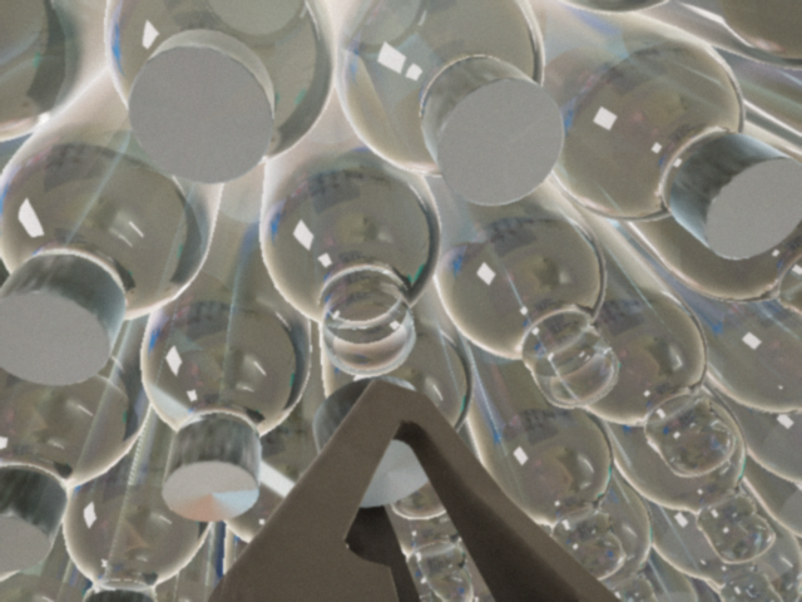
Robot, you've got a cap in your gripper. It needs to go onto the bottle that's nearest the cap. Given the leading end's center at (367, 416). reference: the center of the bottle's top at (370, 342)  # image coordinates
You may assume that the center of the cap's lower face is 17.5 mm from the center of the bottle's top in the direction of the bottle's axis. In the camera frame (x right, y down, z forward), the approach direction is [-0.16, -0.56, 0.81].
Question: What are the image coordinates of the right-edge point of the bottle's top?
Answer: (416, 334)

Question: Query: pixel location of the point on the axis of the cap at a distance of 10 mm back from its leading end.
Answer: (378, 447)

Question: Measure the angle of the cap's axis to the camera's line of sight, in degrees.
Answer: 51

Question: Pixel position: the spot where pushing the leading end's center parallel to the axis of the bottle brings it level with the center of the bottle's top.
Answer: (360, 370)

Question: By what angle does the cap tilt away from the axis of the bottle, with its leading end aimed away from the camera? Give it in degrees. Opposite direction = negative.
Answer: -5

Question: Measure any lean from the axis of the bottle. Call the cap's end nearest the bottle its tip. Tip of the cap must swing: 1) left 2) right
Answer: 2

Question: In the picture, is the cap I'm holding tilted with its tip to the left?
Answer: Yes

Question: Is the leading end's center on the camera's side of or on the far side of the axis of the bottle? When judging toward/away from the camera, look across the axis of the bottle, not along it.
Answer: far side

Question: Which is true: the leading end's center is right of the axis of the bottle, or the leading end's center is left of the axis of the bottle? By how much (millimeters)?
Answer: 4 mm left

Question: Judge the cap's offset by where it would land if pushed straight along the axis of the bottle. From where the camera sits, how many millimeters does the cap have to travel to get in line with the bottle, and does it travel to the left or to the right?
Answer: 4 mm, to the right
